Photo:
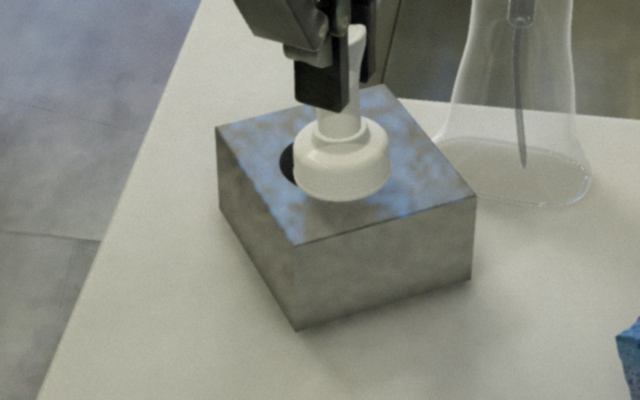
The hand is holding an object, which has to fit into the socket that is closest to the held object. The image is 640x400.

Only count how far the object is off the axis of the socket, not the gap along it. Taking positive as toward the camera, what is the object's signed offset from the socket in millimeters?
+15.6 mm
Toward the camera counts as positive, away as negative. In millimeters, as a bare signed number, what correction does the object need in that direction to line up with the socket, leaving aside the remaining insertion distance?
-15.6
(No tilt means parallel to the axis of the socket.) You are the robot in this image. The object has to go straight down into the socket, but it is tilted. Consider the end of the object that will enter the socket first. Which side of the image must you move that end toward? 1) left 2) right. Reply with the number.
1
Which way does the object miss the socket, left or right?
right
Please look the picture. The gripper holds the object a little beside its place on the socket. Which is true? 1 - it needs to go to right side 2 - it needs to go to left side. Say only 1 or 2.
2
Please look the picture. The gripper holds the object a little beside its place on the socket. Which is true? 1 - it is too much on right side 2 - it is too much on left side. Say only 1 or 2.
1
